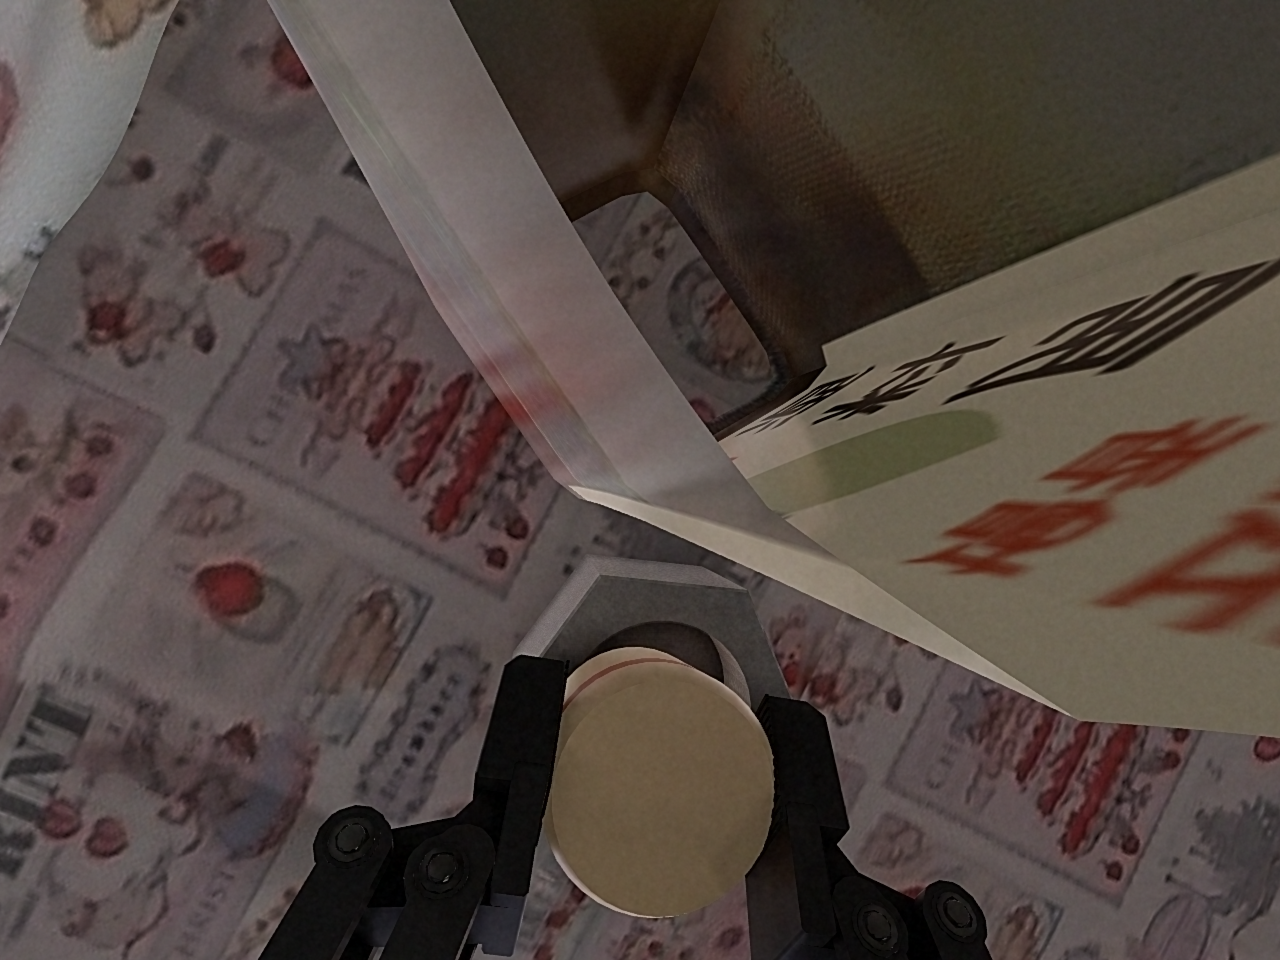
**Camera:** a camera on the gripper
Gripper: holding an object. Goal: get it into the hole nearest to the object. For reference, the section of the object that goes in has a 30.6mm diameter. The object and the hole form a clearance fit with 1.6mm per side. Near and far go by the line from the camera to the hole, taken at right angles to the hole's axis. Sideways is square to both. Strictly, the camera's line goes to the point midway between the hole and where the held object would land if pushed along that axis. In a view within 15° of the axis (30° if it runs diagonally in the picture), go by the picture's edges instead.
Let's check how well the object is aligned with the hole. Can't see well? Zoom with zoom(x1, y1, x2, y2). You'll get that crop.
zoom(460, 520, 860, 920)
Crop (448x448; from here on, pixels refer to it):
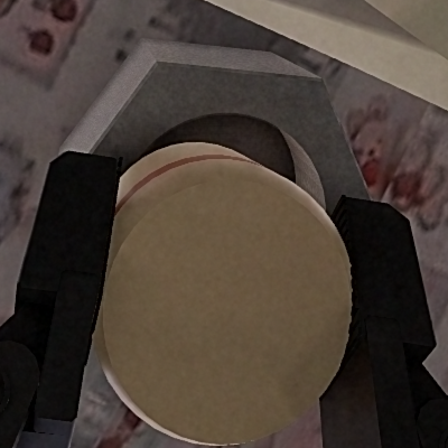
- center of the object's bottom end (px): (194, 243)
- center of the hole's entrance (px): (223, 218)
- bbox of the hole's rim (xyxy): [117, 112, 325, 324]
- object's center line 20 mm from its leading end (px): (213, 281)
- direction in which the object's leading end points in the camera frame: [-0.13, 0.13, 0.98]
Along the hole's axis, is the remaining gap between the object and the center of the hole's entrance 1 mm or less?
no
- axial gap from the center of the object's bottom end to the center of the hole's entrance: 6.3 mm
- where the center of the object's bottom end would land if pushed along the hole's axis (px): (189, 229)
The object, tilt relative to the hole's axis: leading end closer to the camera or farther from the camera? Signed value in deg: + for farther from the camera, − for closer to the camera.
7
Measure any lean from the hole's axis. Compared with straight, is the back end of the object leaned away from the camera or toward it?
Toward the camera
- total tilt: 7 degrees
